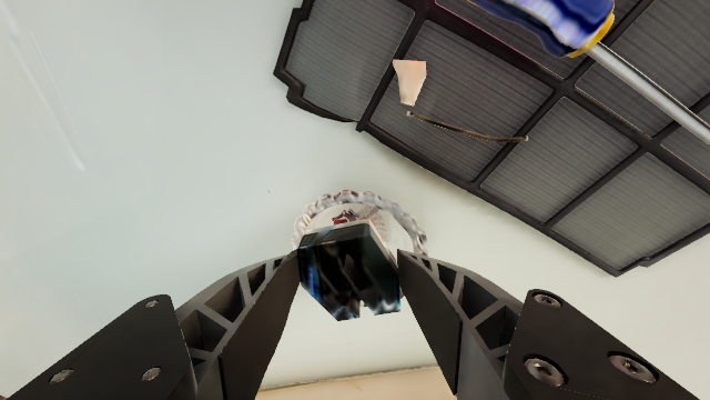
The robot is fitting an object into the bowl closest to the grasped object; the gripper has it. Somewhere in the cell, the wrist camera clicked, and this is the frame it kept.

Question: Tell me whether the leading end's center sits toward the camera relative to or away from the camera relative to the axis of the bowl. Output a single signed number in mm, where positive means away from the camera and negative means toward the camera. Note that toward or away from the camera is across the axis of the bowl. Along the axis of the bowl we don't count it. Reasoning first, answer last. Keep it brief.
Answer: Leading end at (352, 261), bowl at (356, 257)
Gap along the axis ≈ 19.6 mm
Pushed straight in, it lands at (357, 240)
Its miss has a component of 16.9 px toward the camera
Scale that way ≈ 1.27 px/mm
Offset = 16.9 / 1.27 = 13.3 mm
So: -13.3
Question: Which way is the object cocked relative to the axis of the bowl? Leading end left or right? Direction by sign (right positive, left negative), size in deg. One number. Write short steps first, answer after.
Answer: Leading end at (352, 261)
10 mm back along its center line: (352, 274)
If it were straight, that would be at (348, 275)
The difference has a component of 3.5 px right
At about 2.0 px/mm, that's 3.5 / 2.0 = 1.8 mm
Its tail end leans asin(1.8 / 10) = 10° that way, so its leading end points left
So: -10
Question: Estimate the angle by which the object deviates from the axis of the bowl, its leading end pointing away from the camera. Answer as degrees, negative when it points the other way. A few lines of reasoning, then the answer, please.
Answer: Leading end at (352, 261)
10 mm back along its center line: (352, 274)
If it were straight, that would be at (348, 275)
The difference has a component of 1.5 px toward the camera
At about 1.49 px/mm, that's 1.5 / 1.49 = 1.0 mm
Its tail end leans asin(1.0 / 10) = 6° that way, so its leading end points away from the camera
So: 6
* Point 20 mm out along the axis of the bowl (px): (351, 280)
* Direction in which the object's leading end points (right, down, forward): [-0.03, -0.38, 0.92]
